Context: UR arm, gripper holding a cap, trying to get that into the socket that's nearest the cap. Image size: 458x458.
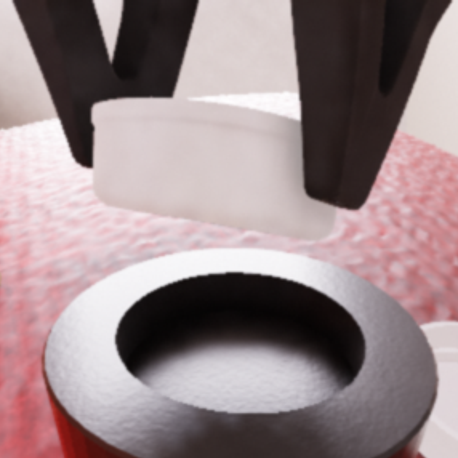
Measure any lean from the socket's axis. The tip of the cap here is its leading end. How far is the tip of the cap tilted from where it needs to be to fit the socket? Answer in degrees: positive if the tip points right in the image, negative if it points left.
-10.6°
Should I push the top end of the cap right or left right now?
Left
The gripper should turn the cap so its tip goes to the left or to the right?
So the tip goes to the right.
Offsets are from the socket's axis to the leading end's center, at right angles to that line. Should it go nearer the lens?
Yes
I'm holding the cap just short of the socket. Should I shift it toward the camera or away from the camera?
I should shift it toward the camera.
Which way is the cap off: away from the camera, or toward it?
away
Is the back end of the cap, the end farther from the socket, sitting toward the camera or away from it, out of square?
Away from it
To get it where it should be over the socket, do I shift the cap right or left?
right
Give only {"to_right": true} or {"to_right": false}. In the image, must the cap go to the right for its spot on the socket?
{"to_right": true}
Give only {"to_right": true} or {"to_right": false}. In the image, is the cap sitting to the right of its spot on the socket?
{"to_right": false}
